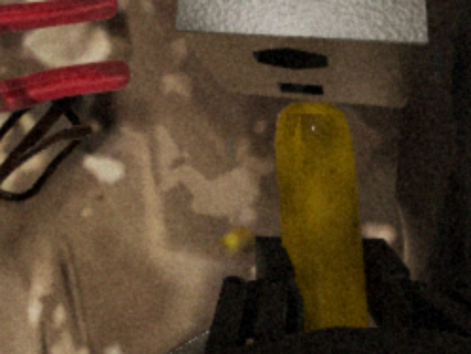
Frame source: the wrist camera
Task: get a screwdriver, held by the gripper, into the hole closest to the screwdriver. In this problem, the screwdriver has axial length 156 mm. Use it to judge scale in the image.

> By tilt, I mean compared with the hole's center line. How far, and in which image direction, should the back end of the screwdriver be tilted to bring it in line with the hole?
5° to the left
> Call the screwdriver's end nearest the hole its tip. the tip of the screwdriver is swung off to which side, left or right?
left
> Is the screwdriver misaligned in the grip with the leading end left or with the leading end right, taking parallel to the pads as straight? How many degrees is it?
0°
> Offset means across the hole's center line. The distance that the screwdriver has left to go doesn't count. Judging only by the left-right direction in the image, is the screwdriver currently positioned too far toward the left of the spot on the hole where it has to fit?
No
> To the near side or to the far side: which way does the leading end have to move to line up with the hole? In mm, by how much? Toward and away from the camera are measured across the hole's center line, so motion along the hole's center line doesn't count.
Can't tell exactly from this view: somewhere between 9.0 mm to the near side and 2.0 mm to the far side. I'd look again from closer, or from another side.
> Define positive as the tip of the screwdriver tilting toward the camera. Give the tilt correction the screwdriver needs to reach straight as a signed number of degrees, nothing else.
-10
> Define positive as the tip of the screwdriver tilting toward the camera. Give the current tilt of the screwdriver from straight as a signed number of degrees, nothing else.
10
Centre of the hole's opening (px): x=290, y=59
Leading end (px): x=311, y=101
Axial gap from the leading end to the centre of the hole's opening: 13.7 mm
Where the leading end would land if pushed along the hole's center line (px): x=312, y=61
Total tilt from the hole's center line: 11°
